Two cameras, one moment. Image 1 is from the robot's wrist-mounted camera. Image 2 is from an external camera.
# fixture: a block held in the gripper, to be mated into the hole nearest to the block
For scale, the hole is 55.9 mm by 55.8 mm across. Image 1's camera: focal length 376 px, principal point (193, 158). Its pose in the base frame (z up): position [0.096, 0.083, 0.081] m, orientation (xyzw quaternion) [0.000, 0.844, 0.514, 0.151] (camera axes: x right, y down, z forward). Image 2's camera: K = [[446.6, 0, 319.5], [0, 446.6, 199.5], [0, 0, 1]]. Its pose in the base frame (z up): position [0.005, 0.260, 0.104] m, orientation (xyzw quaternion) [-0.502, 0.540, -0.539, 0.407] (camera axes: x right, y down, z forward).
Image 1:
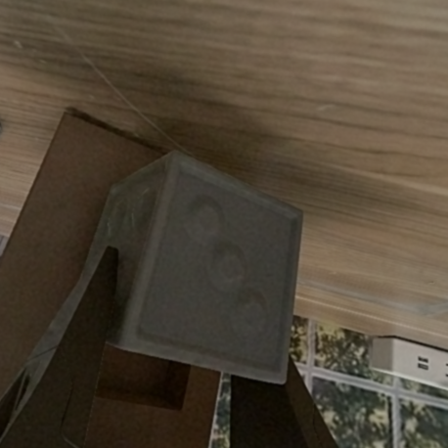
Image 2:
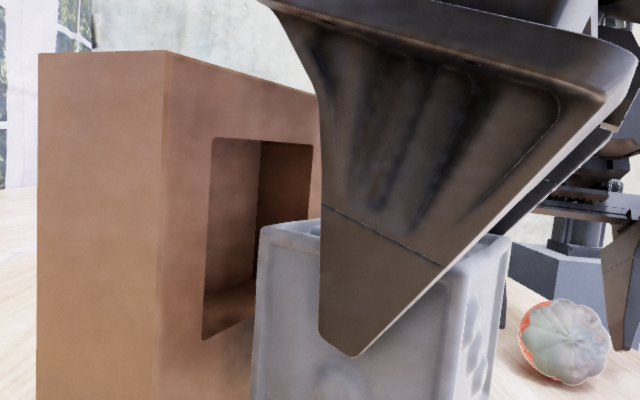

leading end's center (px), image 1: (151, 268)
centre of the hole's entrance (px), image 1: (139, 325)
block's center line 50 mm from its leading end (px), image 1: (221, 266)
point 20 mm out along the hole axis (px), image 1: (156, 330)
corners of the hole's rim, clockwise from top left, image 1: (98, 241), (209, 276), (181, 411), (49, 388)
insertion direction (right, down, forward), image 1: [-0.45, 0.28, 0.85]
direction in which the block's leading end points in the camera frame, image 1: [-0.52, 0.25, 0.82]
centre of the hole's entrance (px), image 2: (265, 228)
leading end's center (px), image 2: (306, 298)
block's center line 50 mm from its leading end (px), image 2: (461, 345)
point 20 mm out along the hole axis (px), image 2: (321, 239)
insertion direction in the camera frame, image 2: [-0.89, -0.13, 0.45]
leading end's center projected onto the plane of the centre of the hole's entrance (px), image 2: (271, 289)
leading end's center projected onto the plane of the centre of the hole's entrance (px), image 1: (140, 269)

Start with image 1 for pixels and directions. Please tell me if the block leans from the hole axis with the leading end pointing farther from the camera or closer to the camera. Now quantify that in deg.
closer, 5°

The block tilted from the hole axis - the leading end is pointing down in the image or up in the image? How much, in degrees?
up, 1°

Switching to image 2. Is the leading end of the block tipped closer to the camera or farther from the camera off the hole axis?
farther

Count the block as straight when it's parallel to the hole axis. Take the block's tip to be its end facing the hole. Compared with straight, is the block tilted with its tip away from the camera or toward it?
It's tilted with its tip away from the camera.

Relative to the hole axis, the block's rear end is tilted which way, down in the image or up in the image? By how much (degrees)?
down, 2°

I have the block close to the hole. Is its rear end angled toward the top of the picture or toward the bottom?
Bottom
